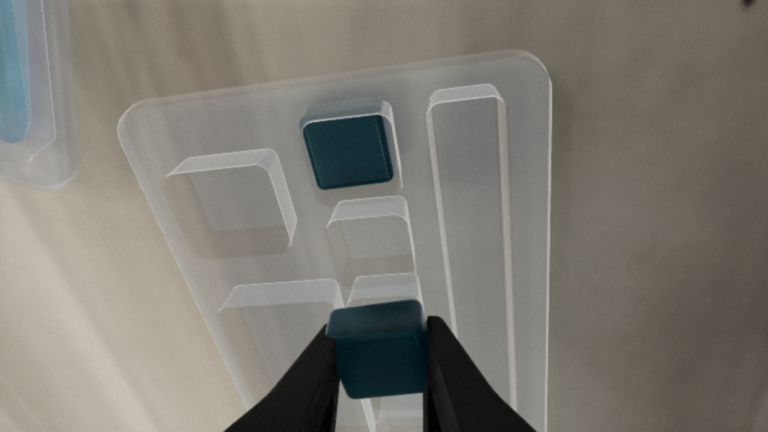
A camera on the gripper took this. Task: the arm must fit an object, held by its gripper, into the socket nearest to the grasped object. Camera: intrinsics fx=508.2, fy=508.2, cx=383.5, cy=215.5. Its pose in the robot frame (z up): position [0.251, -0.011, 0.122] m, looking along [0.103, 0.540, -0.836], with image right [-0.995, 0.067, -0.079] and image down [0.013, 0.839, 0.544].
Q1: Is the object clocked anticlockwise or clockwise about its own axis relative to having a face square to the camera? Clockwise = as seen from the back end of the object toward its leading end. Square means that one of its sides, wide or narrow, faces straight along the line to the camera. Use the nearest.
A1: Anticlockwise
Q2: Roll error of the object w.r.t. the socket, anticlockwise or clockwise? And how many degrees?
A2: 4.2° anticlockwise
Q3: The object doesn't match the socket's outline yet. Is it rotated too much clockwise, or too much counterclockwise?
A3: It's rotated too much counterclockwise.
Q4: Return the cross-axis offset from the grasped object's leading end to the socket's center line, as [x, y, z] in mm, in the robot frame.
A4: [5.6, -0.7, 0.0]
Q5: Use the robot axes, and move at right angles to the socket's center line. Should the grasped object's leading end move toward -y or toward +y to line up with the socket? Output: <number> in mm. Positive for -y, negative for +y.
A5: 1
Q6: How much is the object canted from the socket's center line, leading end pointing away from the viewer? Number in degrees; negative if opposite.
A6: 0.5
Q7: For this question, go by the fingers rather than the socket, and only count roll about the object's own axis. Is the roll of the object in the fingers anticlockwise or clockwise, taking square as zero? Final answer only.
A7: Anticlockwise
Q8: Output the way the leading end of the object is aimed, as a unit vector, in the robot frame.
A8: [0.02, 0.01, -1.00]
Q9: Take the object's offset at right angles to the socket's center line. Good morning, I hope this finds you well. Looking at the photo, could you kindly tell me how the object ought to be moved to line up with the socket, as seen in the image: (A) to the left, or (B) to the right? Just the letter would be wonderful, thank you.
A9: A
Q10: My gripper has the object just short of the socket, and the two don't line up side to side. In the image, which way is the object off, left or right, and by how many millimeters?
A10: Right, 6 mm
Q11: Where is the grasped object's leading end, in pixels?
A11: (384, 333)
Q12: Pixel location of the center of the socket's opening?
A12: (371, 253)
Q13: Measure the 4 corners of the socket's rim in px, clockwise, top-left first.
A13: (322, 222), (407, 214), (417, 283), (340, 289)
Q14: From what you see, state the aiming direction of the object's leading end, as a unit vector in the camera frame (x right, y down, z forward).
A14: [0.06, -0.54, 0.84]
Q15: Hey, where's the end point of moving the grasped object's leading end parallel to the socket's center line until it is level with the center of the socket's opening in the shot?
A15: (392, 255)
